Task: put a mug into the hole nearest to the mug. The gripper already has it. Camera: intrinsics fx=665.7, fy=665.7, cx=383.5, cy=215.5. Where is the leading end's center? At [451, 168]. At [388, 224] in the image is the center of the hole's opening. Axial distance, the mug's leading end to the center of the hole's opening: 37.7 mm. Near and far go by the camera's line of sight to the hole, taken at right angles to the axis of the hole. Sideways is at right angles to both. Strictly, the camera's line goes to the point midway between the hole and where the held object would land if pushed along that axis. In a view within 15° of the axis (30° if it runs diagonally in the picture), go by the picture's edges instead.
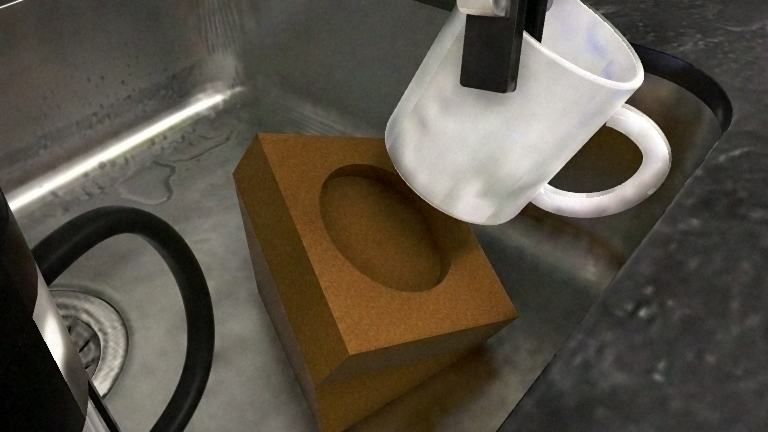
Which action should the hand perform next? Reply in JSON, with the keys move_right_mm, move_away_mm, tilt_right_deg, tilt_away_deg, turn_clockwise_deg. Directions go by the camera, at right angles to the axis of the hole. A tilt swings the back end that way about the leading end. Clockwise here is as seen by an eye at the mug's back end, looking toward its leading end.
{"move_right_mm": -4.0, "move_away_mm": -19.2, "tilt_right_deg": 5, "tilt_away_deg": -1, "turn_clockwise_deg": 0}
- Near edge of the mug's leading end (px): [421, 200]
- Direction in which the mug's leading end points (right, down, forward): [-0.45, 0.64, 0.62]
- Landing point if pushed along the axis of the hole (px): [410, 212]
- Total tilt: 5 degrees
